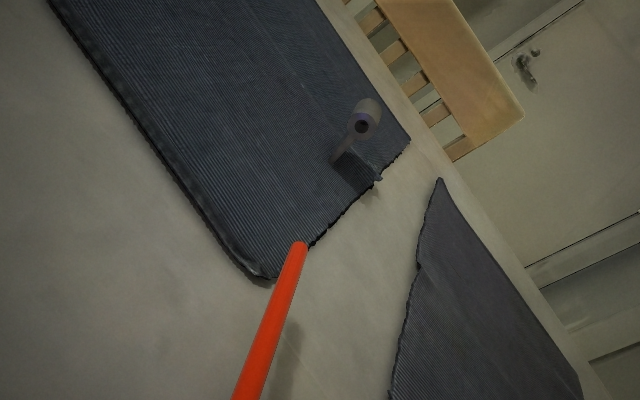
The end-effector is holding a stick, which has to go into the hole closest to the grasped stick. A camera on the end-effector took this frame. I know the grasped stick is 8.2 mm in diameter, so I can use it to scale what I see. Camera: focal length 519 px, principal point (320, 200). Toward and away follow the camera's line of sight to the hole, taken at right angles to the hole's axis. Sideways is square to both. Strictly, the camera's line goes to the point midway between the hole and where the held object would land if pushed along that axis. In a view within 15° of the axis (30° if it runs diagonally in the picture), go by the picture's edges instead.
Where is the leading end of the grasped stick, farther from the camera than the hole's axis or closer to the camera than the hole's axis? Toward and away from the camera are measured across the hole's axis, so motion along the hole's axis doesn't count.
farther
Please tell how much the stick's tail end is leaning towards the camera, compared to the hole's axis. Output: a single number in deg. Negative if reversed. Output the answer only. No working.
3
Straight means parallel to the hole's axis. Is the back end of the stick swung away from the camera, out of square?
No
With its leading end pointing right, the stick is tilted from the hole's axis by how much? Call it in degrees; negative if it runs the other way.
-3
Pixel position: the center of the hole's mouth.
(361, 126)
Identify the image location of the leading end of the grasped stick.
(299, 248)
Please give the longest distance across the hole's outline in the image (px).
14
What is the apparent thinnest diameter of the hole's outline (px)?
14
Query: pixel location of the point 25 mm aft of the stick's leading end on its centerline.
(288, 278)
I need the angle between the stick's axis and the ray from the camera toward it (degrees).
31
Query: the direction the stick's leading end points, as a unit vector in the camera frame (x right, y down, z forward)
[0.14, -0.40, 0.90]
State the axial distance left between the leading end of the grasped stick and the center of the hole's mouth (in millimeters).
164
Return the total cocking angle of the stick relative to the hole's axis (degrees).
4
